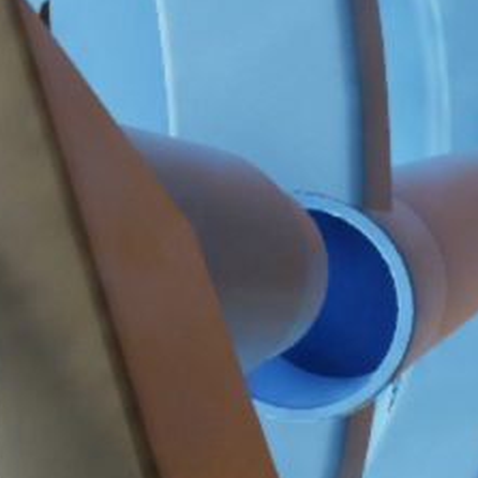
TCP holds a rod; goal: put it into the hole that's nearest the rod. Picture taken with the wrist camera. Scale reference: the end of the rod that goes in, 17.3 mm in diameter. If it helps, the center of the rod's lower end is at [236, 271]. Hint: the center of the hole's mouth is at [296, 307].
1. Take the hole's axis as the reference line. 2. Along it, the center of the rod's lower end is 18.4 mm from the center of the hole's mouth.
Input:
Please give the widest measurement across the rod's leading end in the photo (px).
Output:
188 px

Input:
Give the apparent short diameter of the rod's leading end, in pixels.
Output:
184 px

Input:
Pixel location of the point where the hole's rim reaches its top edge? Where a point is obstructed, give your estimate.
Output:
[296, 206]

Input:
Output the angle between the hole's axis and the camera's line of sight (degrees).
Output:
10°

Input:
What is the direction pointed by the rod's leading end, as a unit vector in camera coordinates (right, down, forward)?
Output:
[0.41, 0.06, 0.91]

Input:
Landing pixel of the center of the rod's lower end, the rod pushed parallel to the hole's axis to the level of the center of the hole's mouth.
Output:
[271, 258]

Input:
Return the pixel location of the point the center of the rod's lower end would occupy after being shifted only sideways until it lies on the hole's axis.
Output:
[262, 323]

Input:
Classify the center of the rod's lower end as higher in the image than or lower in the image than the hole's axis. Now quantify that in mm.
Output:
higher, 5 mm

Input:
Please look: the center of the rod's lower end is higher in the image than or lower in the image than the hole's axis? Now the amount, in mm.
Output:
higher, 5 mm

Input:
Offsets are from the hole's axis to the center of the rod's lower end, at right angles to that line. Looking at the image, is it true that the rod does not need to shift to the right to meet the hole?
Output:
No

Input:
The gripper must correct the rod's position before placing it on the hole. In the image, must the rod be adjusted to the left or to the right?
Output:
To the right

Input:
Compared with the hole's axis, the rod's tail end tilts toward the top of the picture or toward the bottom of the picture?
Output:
up
